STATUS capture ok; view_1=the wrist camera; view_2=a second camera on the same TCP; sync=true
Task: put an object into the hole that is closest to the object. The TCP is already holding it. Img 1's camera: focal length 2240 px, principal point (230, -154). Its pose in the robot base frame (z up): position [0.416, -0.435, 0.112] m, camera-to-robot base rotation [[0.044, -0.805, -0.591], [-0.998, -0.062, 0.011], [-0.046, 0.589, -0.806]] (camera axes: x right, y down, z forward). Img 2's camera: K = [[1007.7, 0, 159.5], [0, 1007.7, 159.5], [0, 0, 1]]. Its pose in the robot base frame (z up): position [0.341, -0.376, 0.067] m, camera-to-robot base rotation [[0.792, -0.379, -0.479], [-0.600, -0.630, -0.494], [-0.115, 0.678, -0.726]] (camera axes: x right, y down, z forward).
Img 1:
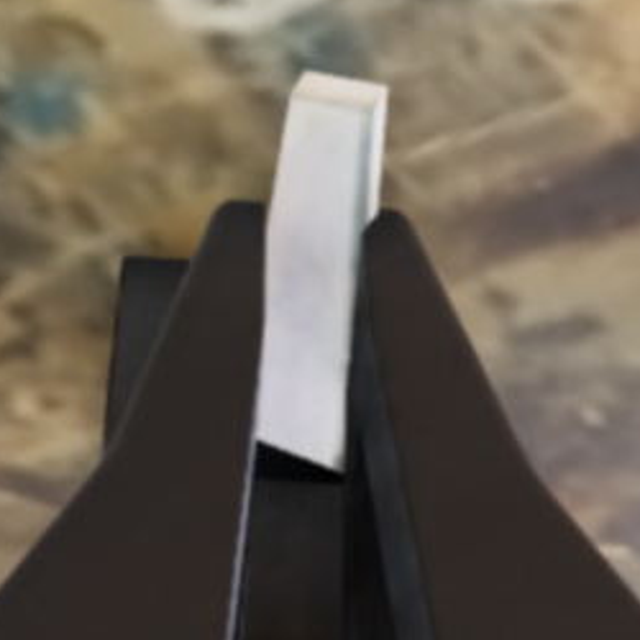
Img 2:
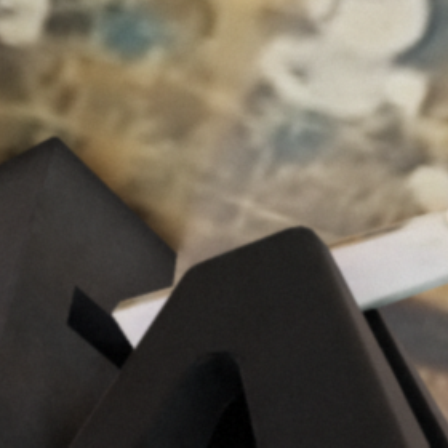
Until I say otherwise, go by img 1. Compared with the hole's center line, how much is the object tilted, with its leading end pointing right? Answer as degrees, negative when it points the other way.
-1.1

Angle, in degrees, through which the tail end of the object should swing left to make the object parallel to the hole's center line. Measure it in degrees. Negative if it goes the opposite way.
1.1

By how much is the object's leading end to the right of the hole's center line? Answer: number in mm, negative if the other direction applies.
0.6

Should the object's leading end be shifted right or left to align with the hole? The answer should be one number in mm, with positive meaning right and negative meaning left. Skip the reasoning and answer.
-0.6
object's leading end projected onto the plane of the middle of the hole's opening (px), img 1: (290, 477)
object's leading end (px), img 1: (294, 441)
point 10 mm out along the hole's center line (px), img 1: (292, 366)
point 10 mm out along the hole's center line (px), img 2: (179, 307)
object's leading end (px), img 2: (137, 343)
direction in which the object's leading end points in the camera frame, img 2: [-0.80, 0.34, 0.50]
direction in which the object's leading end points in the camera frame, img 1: [-0.06, 0.78, 0.62]

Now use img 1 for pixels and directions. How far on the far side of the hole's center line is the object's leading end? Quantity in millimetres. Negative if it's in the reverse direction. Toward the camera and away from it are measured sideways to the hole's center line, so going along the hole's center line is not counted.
-2.3

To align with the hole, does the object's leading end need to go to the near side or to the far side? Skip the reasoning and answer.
far side
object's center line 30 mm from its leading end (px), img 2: (394, 260)
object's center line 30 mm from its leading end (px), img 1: (328, 164)

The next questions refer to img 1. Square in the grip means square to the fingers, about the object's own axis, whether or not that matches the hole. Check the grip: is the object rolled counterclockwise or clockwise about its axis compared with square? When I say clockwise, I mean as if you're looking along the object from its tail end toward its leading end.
clockwise

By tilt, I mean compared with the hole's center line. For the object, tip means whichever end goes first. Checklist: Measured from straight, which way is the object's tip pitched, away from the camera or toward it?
The tip is pitched 2.0° away from the camera.

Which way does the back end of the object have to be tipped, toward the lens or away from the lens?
Away from the lens
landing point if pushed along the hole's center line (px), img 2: (106, 355)
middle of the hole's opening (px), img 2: (106, 335)
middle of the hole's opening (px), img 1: (284, 452)

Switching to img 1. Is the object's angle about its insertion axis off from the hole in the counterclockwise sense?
No.
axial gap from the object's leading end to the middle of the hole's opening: 4.3 mm
